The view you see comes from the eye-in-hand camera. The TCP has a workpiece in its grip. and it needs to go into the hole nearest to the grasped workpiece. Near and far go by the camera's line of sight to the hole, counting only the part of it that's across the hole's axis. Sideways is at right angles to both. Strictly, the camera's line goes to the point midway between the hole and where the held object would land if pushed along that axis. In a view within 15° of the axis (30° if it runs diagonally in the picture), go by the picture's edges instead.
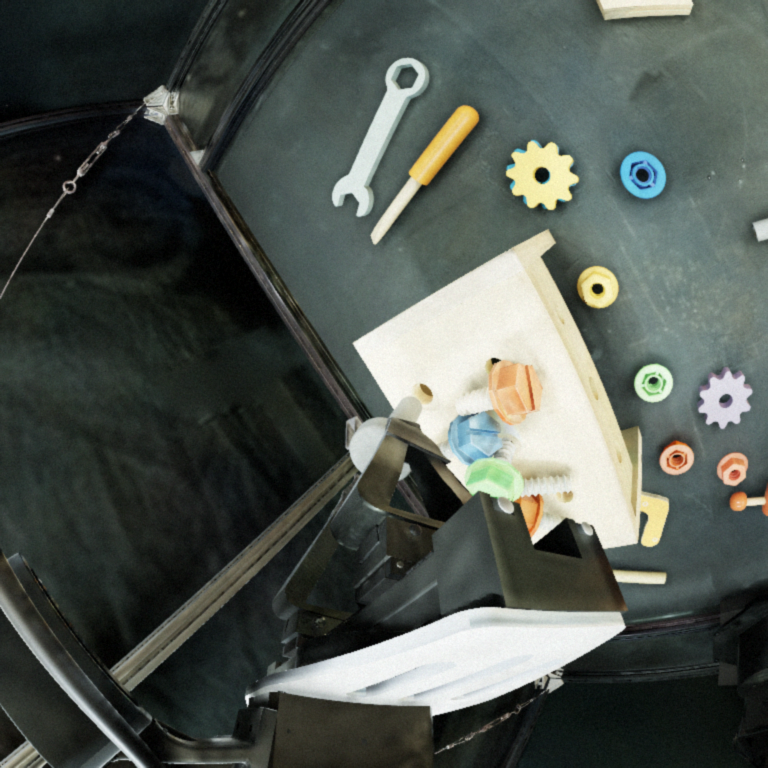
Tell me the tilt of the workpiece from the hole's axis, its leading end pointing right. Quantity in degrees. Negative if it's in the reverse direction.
-6

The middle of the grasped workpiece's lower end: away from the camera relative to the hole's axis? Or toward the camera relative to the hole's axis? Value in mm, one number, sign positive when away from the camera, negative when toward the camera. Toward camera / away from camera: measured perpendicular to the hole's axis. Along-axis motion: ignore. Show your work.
Leading end at [411, 406], hole at [422, 394]
Gap along the axis ≈ 20.2 mm
Pushed straight in, it lands at [426, 391]
Its miss has a component of 5.0 px toward the camera
Scale that way ≈ 1.2 px/mm
Offset = 5.0 / 1.2 = 4.2 mm
Answer: -4.2

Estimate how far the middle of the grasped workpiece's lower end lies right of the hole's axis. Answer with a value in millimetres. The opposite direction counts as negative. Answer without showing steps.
0.5

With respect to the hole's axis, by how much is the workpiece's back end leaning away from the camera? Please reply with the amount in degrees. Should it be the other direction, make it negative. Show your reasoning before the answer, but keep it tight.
If it were straight, the workpiece would be seen about 43° from end-on
It's seen about 31° from end-on
Its back end leans 43 - 31 = 12° toward the camera, so its leading end points away from the camera
Answer: -12
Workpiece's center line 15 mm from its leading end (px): [403, 418]
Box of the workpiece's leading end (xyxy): [399, 395, 422, 417]
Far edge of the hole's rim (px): [415, 400]
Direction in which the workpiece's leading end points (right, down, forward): [0.33, -0.38, 0.86]
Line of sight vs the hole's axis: 40°
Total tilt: 14°
